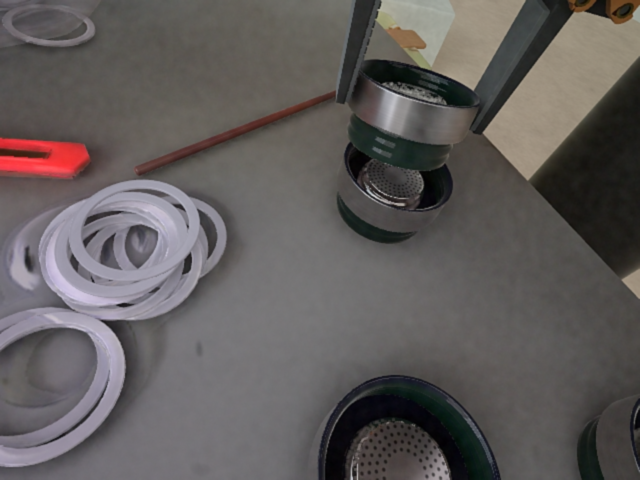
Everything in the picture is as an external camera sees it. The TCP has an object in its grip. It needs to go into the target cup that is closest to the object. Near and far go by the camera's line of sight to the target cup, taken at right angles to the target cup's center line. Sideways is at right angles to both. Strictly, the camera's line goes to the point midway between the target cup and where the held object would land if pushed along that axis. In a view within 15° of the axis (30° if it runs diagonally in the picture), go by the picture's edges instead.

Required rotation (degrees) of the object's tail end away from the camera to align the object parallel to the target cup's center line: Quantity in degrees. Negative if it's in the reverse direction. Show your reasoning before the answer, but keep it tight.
If it were straight, the object would be seen about 55° from end-on
It's seen about 69° from end-on
Its tail end leans 69 - 55 = 14° away from the camera, so its bottom points towards the camera
Answer: -14
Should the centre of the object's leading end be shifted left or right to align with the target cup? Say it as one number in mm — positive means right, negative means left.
+7.8
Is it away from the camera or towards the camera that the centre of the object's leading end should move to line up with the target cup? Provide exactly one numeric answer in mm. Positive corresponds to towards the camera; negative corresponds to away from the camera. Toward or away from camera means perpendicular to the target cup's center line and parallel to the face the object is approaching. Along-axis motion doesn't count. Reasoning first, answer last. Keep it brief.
Bottom at (395, 145), target cup at (399, 167)
Gap along the axis ≈ 9.5 mm
Pushed straight in, it lands at (390, 157)
Its miss has a component of 5.6 px away from the camera
Scale that way ≈ 1.04 px/mm
Offset = 5.6 / 1.04 = 5.4 mm
Answer: +5.4
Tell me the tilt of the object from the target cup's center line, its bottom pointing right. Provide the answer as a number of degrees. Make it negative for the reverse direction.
+5
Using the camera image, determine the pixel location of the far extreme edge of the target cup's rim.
(412, 139)
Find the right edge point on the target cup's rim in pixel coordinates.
(449, 191)
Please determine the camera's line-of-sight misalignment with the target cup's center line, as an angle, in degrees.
52 deg
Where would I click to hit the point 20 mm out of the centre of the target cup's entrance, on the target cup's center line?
(412, 141)
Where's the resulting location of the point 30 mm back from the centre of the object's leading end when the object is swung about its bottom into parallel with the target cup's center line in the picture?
(416, 100)
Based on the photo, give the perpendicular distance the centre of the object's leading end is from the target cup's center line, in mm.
9.5 mm
